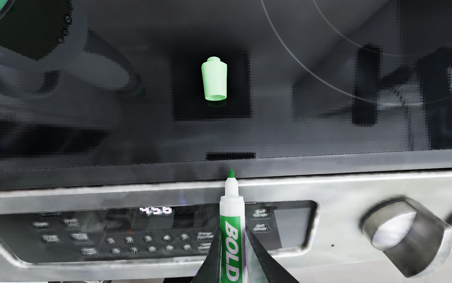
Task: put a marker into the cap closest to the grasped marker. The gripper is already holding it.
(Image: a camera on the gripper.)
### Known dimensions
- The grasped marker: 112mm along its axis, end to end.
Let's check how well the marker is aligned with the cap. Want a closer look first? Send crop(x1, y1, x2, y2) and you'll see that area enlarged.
crop(120, 60, 310, 250)
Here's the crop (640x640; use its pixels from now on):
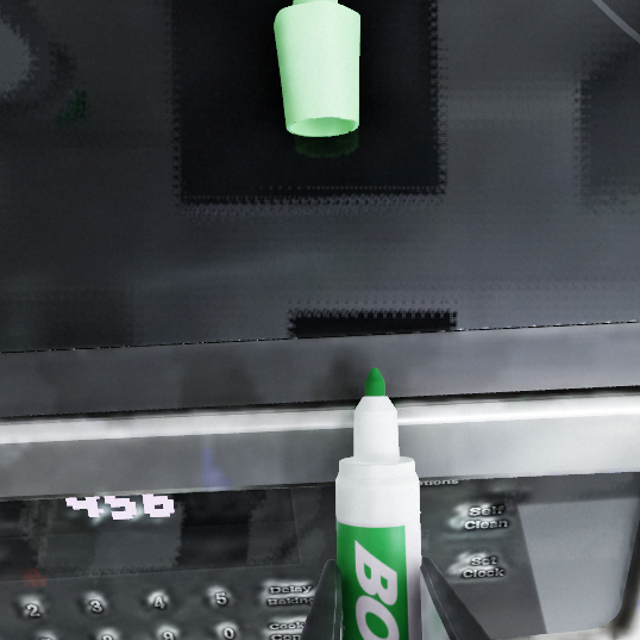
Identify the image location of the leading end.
(374, 368)
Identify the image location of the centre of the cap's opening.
(322, 127)
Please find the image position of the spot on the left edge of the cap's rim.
(289, 129)
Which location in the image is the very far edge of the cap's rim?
(324, 136)
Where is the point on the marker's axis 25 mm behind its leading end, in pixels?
(377, 489)
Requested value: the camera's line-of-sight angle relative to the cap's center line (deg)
74.3
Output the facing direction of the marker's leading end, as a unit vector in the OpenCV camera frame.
[-0.02, -0.98, 0.20]
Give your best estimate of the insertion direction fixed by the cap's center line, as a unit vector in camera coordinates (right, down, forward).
[-0.06, -1.00, 0.02]
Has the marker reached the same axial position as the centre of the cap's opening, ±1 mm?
No
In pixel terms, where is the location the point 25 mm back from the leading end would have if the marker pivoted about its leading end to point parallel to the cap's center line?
(381, 483)
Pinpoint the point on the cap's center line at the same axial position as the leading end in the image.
(337, 371)
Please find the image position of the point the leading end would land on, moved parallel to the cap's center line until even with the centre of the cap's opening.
(360, 127)
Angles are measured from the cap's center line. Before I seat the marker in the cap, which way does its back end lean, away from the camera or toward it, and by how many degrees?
Toward the camera, by 10.5 degrees.
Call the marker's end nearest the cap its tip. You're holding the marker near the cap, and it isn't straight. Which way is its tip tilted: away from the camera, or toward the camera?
away
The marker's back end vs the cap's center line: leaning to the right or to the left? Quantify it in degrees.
2.4 degrees left
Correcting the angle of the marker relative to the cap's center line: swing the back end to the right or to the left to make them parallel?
Right
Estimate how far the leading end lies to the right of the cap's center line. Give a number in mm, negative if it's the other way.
+8
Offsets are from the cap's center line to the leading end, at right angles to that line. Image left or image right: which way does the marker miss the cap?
Image right
